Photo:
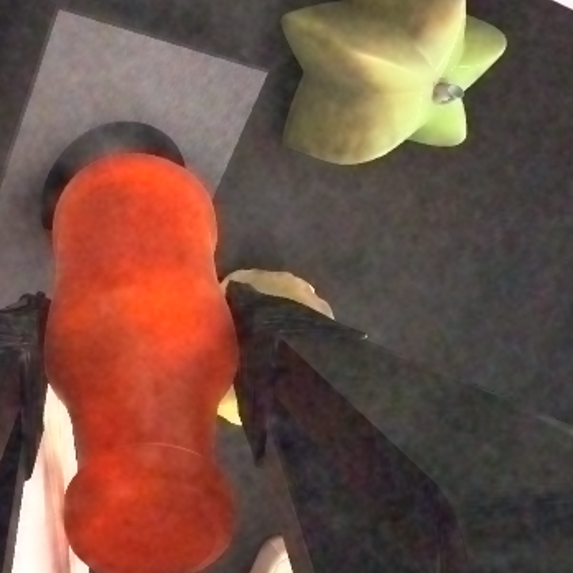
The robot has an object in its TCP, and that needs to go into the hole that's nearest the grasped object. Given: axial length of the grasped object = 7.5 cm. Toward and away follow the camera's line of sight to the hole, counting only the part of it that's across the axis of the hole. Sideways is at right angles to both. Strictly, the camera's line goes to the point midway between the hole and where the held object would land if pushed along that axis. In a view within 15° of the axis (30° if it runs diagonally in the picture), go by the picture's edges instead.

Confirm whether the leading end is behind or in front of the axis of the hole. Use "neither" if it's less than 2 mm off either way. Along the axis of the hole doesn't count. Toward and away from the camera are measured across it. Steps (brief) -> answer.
Leading end at [133, 219], hole at [115, 196]
Gap along the axis ≈ 9.1 mm
Pushed straight in, it lands at [113, 199]
Its miss has a component of 0.9 px away from the viewer
Scale that way ≈ 4.11 px/mm
Offset = 0.9 / 4.11 = 0.2 mm
So: neither
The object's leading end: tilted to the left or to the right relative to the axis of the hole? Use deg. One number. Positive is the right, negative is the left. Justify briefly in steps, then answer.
Leading end at [133, 219]
50 mm back along its center line: [144, 399]
If it were straight, that would be at [282, 368]
The difference has a component of 117.8 px to the left
At about 6.93 px/mm, that's 117.8 / 6.93 = 17.0 mm
Its rear end leans asin(17.0 / 50) = 20° that way, so its leading end points to the right
So: +20
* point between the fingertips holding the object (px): [135, 301]
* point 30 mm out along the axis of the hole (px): [188, 268]
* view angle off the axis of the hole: 36 deg
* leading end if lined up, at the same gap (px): [135, 216]
